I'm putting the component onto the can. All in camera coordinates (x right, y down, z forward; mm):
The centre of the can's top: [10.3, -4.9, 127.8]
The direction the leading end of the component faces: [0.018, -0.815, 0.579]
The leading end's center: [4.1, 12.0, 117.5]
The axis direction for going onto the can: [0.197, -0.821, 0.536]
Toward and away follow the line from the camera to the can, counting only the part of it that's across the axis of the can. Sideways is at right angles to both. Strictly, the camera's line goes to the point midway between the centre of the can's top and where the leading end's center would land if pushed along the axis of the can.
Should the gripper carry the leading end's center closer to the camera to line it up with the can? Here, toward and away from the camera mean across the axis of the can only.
Yes
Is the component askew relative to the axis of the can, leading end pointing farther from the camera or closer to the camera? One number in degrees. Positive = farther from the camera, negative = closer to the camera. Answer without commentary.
3
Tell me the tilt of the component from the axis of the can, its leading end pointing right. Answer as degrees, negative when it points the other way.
-10
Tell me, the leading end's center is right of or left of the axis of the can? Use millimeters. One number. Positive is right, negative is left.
-2
